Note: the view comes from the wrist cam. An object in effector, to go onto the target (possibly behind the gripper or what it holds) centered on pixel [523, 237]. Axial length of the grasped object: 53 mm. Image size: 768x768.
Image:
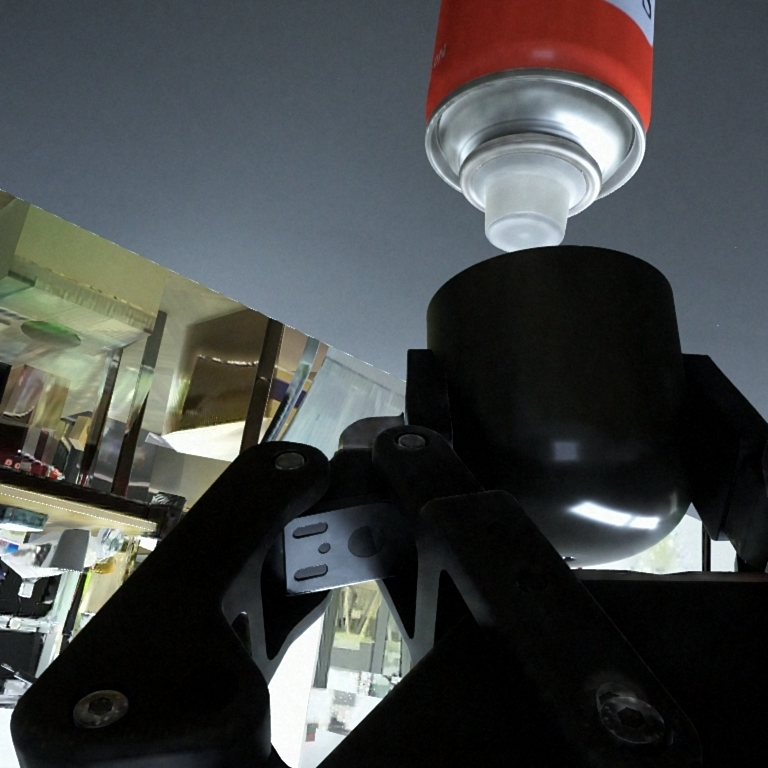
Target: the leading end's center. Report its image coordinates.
(546, 314)

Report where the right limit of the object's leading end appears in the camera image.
(670, 308)

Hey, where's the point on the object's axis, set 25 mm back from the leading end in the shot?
(555, 421)

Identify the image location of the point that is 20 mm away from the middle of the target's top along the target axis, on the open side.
(516, 318)

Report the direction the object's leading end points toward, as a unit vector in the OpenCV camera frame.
[0.02, -0.90, 0.43]

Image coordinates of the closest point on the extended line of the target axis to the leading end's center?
(517, 310)

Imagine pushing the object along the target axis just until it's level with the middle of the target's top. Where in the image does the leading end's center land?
(552, 241)

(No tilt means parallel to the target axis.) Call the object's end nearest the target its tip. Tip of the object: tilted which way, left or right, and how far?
8° to the left

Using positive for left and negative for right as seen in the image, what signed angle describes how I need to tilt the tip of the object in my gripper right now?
-8°

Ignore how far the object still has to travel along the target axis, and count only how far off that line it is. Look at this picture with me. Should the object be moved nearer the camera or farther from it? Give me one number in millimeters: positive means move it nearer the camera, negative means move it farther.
+1.1 mm

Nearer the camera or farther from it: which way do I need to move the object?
Nearer the camera.

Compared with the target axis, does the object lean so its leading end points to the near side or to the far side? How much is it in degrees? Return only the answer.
5° to the far side

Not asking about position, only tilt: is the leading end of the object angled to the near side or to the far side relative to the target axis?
Far side
